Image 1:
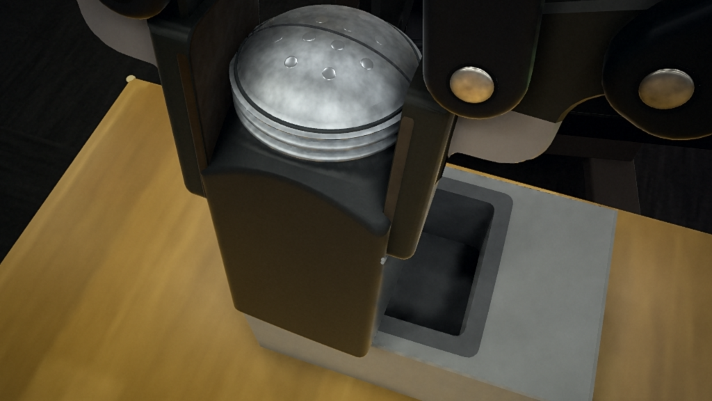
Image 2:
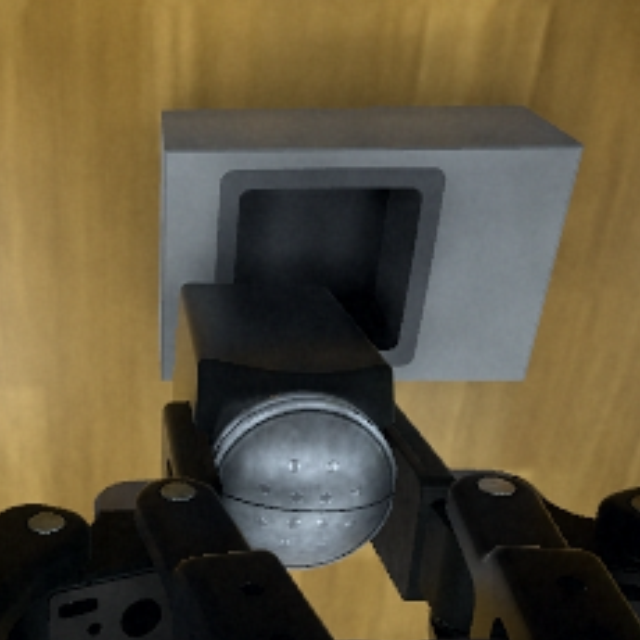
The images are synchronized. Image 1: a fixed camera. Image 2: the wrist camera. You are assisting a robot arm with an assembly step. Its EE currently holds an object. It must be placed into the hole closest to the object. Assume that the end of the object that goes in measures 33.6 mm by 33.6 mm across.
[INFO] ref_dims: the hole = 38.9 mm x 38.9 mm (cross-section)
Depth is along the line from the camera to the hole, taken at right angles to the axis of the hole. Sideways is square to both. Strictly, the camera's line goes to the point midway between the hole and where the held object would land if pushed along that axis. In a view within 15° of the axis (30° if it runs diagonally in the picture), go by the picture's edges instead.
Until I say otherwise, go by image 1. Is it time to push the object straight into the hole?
No. Swing the object's back end 4 degrees to the left and 7 degrees nearer to the camera, pivoting on its leading end. Twist it 3 degrees anticlockwise, as seen from its back end. Shift the object 21 mm to the right and 11 mm further from the camera. Then slide it straight in.

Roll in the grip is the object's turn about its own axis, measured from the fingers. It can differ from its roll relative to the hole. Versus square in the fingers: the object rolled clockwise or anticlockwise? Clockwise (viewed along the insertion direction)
clockwise
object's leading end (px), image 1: (324, 276)
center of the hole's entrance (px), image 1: (407, 246)
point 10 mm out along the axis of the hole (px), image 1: (409, 228)
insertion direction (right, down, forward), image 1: [0.02, 0.51, 0.86]
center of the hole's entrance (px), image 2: (322, 273)
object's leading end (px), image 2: (247, 353)
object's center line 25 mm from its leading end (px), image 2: (264, 395)
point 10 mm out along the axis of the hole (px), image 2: (329, 291)
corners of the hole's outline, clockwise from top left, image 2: (239, 188), (425, 186), (397, 351), (229, 351)
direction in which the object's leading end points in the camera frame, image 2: [0.01, -0.41, 0.91]
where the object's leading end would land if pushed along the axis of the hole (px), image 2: (245, 341)
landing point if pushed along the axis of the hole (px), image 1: (326, 286)
